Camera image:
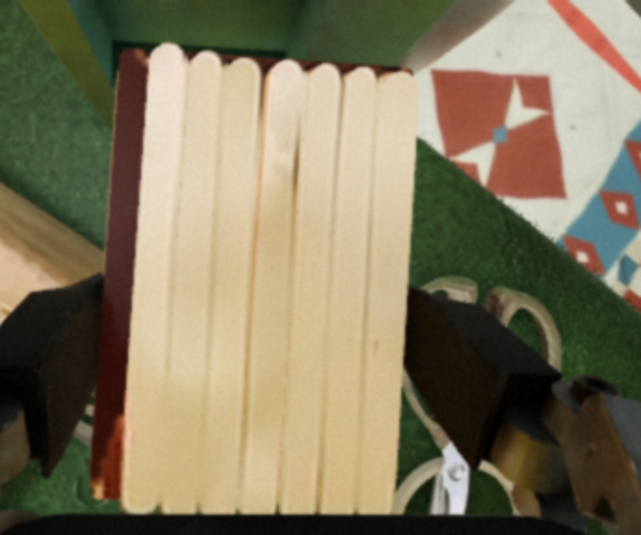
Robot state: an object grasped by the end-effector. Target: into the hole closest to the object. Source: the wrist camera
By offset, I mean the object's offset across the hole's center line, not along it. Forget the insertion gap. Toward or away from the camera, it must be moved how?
Away from the camera
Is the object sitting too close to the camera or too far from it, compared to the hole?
Too close
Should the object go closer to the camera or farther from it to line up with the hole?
Farther
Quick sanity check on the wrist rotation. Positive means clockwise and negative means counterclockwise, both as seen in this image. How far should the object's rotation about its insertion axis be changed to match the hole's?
2°
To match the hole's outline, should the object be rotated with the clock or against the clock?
with
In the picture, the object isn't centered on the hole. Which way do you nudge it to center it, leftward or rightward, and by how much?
Leftward, 20 mm
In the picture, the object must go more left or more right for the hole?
More left
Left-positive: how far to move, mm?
20 mm
